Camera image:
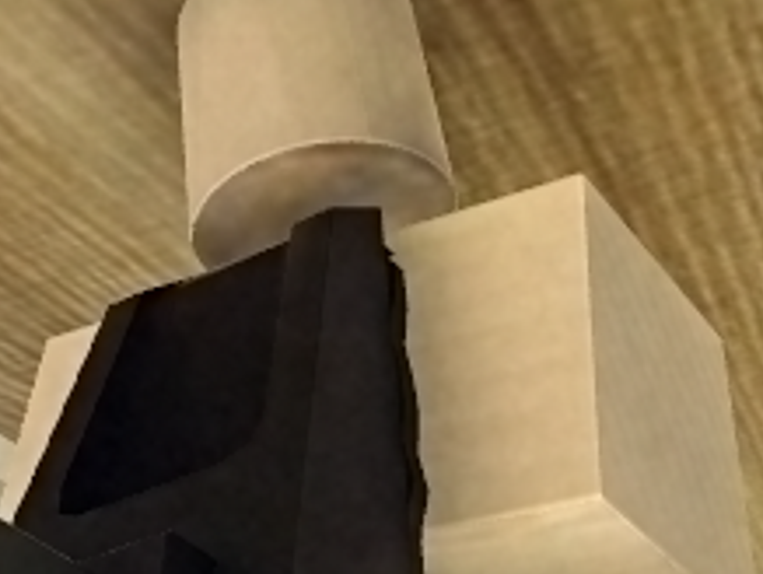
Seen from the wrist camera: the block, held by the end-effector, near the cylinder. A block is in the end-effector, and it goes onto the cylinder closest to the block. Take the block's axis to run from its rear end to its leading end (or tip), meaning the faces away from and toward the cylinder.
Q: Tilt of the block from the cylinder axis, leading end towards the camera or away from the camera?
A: Away
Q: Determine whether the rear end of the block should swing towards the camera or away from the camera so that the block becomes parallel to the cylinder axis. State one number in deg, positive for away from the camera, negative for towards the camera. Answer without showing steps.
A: 2
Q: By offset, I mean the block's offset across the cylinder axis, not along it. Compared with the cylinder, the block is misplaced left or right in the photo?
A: Right
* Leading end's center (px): (376, 337)
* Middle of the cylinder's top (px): (327, 228)
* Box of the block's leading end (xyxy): [46, 166, 723, 461]
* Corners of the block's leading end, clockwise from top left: (46, 336), (591, 166), (723, 338), (221, 461)
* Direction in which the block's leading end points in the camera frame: [0.05, -0.71, 0.71]
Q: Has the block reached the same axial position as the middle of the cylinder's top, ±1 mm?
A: No
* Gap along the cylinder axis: 14.0 mm
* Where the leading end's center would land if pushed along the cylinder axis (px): (357, 223)
